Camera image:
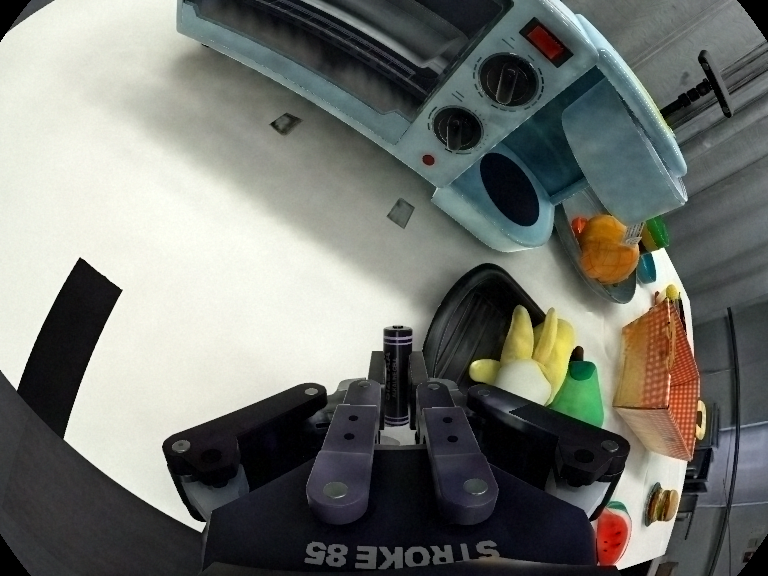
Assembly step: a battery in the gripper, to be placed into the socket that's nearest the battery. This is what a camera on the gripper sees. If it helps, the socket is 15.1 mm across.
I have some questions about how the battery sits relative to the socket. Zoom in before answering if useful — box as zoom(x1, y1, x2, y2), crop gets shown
zoom(310, 310, 480, 480)
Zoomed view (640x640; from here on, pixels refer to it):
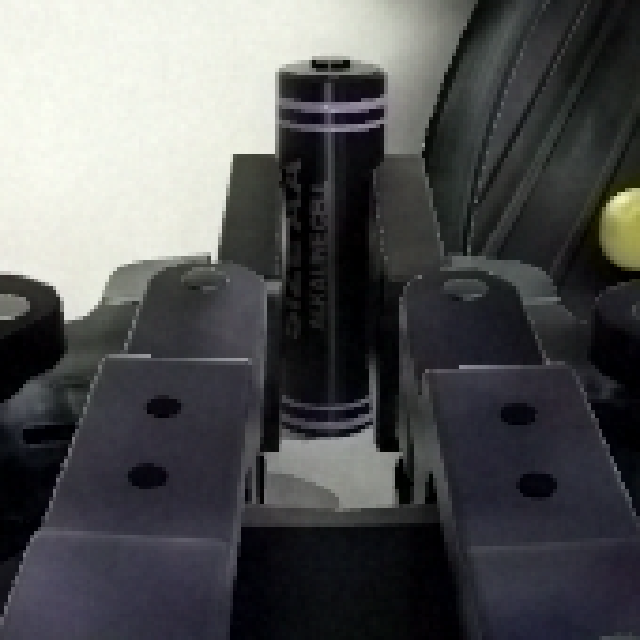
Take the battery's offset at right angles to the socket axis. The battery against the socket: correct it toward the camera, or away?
toward the camera
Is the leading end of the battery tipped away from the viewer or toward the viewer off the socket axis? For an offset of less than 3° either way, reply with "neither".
Away
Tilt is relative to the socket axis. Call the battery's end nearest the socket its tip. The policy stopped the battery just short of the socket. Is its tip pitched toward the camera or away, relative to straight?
Its tip is pitched away from the camera.
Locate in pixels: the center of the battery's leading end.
[325, 418]
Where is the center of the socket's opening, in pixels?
[285, 492]
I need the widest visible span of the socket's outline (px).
113 px
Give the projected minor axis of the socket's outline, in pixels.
36 px
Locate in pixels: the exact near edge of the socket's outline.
[280, 510]
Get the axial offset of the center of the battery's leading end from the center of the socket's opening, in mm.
10.3 mm
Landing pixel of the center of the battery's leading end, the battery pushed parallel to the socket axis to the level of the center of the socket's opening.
[309, 485]
